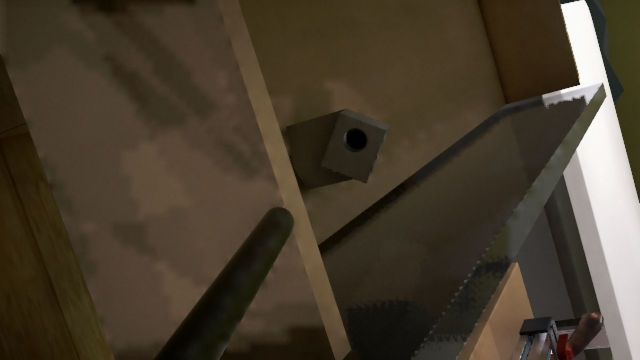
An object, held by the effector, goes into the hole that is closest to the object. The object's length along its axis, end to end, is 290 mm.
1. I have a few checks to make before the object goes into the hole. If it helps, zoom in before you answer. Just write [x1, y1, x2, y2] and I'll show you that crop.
[210, 110, 410, 310]
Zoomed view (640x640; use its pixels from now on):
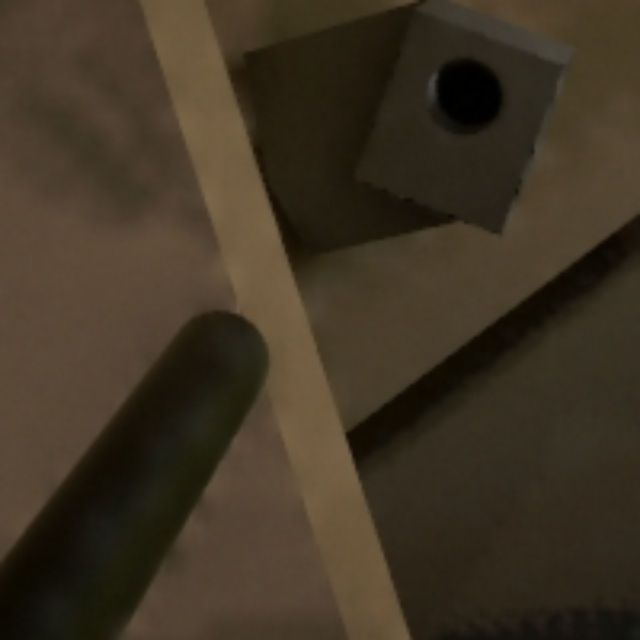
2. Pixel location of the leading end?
[220, 359]
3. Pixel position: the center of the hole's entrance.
[464, 97]
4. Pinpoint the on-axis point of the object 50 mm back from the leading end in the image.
[95, 542]
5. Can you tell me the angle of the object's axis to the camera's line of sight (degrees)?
19°
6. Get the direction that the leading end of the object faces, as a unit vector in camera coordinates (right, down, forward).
[0.12, -0.21, 0.97]
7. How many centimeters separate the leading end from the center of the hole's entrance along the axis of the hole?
Hard to tell from nearly end-on: probably 15.30 to 19.10 cm. A look from the side would help.
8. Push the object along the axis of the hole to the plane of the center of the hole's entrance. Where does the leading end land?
[453, 111]
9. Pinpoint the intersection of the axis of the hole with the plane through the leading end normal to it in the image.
[238, 334]
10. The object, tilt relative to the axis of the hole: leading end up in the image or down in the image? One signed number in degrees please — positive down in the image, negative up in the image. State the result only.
-1
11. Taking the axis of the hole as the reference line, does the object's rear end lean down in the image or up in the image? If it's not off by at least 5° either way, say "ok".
ok
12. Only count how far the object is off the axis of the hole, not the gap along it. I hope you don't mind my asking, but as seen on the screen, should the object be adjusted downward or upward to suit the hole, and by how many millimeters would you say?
Upward, 2.6 mm
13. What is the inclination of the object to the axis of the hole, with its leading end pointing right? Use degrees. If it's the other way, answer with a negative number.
-3
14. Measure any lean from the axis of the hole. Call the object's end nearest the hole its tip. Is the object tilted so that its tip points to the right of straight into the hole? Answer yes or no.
no
